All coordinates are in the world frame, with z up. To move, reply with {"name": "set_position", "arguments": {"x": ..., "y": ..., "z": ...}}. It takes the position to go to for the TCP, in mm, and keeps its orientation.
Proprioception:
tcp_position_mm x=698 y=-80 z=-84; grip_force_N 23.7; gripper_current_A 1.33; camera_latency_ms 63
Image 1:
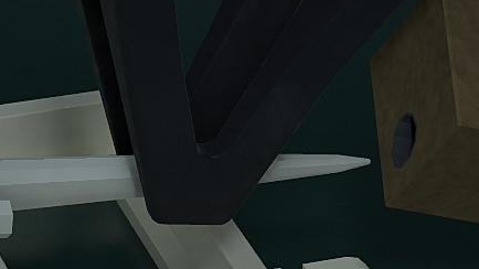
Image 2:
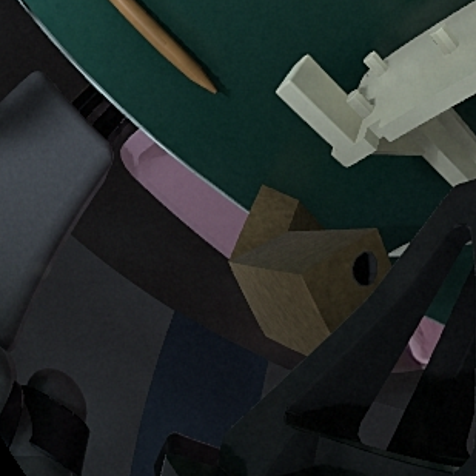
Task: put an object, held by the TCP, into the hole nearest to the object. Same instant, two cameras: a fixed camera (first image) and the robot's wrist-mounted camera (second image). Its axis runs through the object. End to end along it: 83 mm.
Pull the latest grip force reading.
23.7 N

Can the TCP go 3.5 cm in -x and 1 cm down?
{"name": "set_position", "arguments": {"x": 663, "y": -80, "z": -94}}
